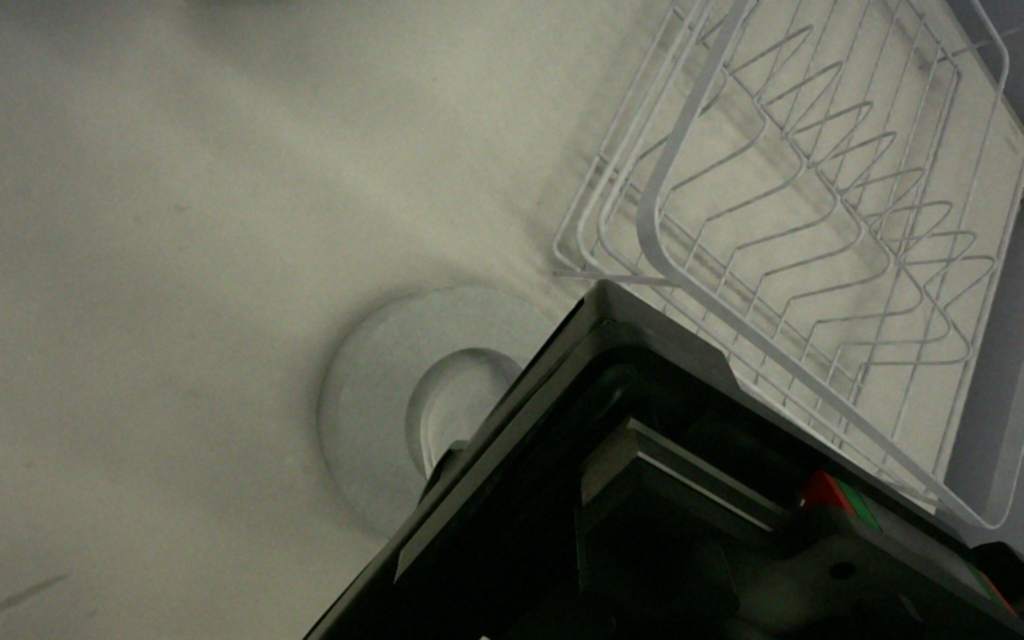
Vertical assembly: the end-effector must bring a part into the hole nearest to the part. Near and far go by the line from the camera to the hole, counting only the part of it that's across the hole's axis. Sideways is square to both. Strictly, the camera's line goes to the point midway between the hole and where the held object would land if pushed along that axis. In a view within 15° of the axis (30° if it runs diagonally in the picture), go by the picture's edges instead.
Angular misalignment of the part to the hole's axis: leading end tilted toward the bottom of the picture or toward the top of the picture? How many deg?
22° up

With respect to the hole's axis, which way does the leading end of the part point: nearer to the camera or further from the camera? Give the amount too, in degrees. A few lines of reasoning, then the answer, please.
Leading end at (500, 430)
10 mm back along its center line: (503, 441)
If it were straight, that would be at (512, 434)
The difference has a component of 5.4 px nearer to the camera
At about 2.24 px/mm, that's 5.4 / 2.24 = 2.4 mm
Its rear end leans asin(2.4 / 10) = 14° that way, so its leading end points further from the camera
Answer: 14° further

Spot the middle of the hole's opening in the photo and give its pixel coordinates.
(475, 421)

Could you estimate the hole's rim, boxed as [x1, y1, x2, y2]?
[404, 347, 538, 495]

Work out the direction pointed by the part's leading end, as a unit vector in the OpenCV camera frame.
[-0.12, -0.25, 0.96]

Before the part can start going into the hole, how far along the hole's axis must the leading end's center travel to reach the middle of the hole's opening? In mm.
24.5 mm

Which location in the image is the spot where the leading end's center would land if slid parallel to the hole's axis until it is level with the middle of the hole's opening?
(474, 421)
